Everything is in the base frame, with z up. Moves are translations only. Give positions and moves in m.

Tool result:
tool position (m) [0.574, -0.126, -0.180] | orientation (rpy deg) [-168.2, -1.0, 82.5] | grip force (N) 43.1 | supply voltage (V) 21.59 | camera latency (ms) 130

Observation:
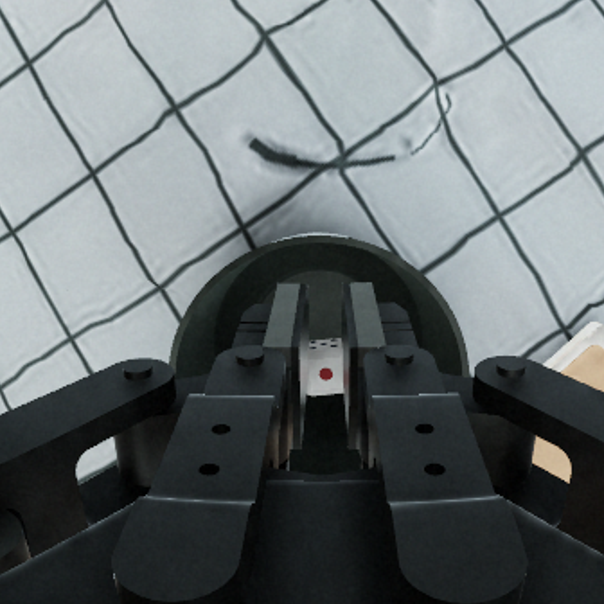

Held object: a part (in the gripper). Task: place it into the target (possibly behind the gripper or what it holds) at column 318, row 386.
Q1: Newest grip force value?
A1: 43.1 N
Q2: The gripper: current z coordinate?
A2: -0.180 m
